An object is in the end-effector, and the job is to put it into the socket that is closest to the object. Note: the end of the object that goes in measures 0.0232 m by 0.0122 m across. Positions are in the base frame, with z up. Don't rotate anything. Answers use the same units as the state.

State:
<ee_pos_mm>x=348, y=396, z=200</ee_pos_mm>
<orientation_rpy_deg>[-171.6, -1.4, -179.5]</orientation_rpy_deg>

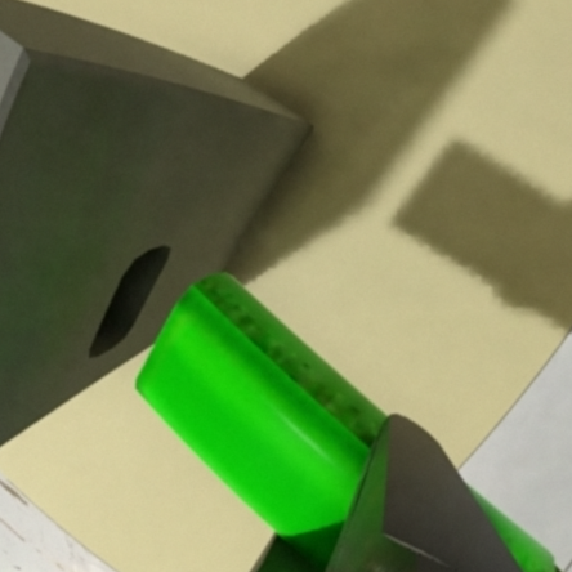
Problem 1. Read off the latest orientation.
[-171.6, -1.4, -179.5]
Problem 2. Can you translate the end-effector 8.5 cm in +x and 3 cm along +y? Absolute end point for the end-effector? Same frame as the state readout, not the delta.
x=433, y=426, z=200
